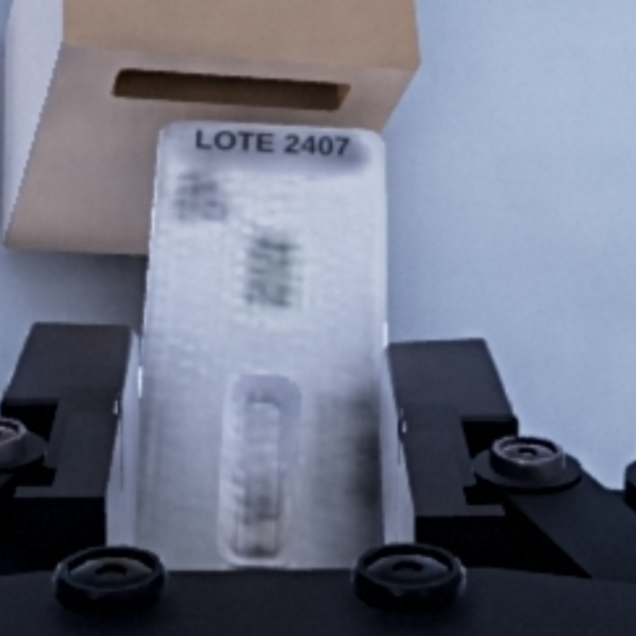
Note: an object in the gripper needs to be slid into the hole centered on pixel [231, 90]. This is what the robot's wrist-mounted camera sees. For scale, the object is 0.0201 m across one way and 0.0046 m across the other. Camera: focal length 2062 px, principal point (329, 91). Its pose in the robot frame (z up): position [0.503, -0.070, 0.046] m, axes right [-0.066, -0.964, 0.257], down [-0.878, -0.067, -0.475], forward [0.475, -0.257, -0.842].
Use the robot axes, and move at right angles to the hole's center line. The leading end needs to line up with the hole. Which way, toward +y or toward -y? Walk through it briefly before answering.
Move to the right ≈ -3.4 mm, along [0.00, -0.97, 0.25]
Move further from the camera ≈ -5.8 mm, along [0.00, -0.25, -0.97]
y: -3.4 × -0.97 + -5.8 × -0.25 = 4.7 mm
Final answer: +y
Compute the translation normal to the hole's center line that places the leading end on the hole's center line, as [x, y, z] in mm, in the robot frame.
[0.0, 4.7, 4.8]
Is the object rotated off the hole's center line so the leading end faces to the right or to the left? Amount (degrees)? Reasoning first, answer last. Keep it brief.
Leading end at (272, 137)
30 mm back along its center line: (260, 434)
If it were straight, that would be at (291, 459)
The difference has a component of 29.6 px to the left
At about 12.24 px/mm, that's 29.6 / 12.24 = 2.4 mm
Its tail end leans asin(2.4 / 30) = 5° that way, so its leading end points to the right
Final answer: Right, 5°
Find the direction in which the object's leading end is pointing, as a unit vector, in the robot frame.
[0.98, -0.12, -0.14]
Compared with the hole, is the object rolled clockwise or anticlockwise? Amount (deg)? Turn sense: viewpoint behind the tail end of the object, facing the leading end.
Anticlockwise, 10°
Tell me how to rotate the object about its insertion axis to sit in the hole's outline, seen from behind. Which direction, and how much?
Clockwise, 10 degrees
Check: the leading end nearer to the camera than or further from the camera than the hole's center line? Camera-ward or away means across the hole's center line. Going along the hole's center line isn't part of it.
Further
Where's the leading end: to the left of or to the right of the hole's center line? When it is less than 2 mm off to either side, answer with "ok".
Right
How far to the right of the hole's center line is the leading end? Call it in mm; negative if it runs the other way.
3.4
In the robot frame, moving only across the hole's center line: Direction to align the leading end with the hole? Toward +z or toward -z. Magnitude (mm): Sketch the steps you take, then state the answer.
Move to the right ≈ -3.4 mm, along [0.00, -0.97, 0.25]
Move further from the camera ≈ -5.8 mm, along [0.00, -0.25, -0.97]
z: -3.4 × 0.25 + -5.8 × -0.97 = 4.8 mm
Final answer: +z, 4.8 mm
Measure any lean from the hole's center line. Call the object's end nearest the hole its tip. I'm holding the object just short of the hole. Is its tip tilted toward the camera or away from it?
Away from the camera.
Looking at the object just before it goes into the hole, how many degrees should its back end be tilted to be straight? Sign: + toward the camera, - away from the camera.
-10°
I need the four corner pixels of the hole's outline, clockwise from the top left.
(119, 67), (353, 83), (337, 111), (109, 97)
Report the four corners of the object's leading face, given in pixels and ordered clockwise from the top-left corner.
(161, 115), (385, 127), (380, 158), (161, 146)
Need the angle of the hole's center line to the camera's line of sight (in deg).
61°
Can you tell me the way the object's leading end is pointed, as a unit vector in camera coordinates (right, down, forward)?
[0.01, -0.79, 0.62]
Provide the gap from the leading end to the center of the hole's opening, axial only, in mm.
1.8 mm
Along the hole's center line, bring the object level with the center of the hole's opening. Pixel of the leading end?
(271, 119)
